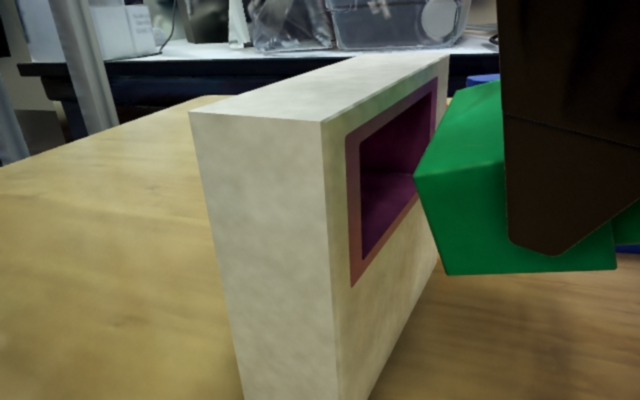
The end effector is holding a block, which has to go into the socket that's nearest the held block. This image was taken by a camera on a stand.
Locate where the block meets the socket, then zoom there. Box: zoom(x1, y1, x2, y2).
zoom(300, 0, 590, 290)
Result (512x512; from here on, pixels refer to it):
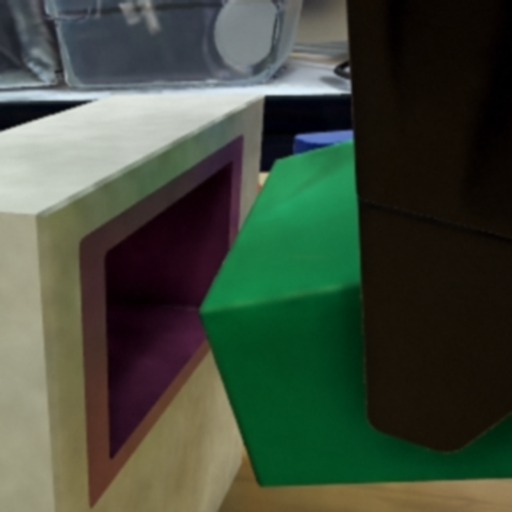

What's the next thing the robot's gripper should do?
Tilt the block's back end 17° down in the image and 5° away from the camera, pivoting on its leading end. Turn it 8° clockwise, as seen from its back end. Then push it straight in.

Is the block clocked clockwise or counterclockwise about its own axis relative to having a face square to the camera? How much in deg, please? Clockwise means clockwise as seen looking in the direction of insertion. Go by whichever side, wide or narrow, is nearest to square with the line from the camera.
Counterclockwise, 26°

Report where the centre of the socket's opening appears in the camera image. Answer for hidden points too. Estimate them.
(179, 290)

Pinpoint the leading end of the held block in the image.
(268, 302)

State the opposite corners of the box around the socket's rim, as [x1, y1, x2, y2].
[104, 159, 232, 462]

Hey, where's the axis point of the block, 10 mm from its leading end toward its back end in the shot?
(327, 292)

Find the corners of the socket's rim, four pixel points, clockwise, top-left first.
(104, 253), (232, 159), (225, 313), (109, 462)

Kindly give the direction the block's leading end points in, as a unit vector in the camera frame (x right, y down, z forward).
[-0.83, 0.13, 0.54]

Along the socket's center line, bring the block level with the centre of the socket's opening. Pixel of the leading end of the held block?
(179, 291)

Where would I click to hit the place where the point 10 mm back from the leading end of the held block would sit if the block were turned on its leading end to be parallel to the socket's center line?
(328, 309)

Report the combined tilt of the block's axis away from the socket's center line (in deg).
17°
